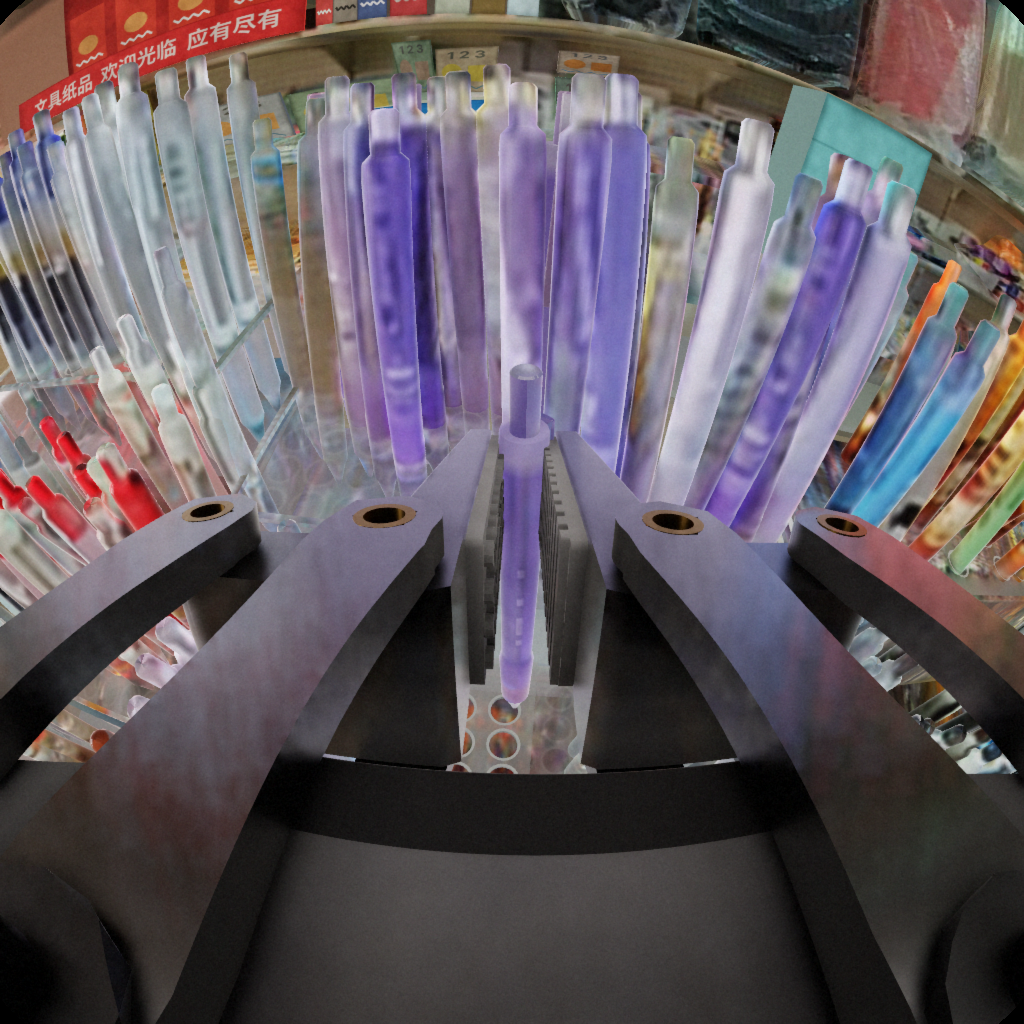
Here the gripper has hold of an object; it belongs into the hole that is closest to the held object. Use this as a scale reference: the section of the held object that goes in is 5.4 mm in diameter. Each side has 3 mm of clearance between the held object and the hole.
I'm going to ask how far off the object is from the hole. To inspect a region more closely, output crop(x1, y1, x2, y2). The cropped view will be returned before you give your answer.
crop(460, 650, 560, 750)
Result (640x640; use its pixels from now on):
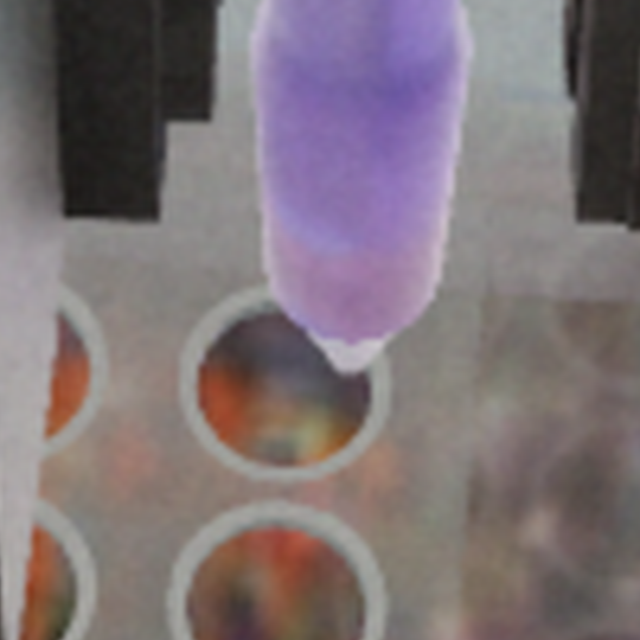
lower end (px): [349, 365]
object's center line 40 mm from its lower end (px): [360, 77]
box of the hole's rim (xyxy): [195, 298, 374, 466]
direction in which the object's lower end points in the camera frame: [-0.01, 0.71, 0.70]
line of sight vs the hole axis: 15°
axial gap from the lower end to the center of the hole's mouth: 4.4 mm
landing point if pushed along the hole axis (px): [344, 383]
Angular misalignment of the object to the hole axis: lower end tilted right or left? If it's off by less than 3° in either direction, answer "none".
right
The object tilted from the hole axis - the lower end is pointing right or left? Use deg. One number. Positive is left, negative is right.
-4
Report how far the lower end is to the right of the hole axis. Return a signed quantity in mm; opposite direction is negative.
3.7
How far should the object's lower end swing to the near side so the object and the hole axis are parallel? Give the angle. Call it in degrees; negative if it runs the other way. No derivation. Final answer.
-6
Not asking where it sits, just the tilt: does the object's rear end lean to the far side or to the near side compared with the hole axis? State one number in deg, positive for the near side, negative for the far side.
-6
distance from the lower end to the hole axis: 3.8 mm
